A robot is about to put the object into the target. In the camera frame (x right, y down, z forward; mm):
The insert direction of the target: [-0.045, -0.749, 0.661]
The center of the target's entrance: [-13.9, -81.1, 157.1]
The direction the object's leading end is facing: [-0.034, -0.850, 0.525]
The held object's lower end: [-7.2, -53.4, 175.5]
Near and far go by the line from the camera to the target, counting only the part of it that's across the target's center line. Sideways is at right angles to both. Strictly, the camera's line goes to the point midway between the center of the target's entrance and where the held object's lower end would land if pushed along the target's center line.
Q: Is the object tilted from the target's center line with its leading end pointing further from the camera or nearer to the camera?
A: nearer
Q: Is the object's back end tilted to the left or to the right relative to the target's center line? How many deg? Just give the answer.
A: 0°
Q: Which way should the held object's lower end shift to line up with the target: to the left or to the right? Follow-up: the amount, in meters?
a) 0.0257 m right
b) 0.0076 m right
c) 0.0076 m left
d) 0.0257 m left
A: c
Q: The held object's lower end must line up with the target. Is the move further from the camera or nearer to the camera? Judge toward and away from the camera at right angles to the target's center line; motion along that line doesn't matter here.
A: nearer
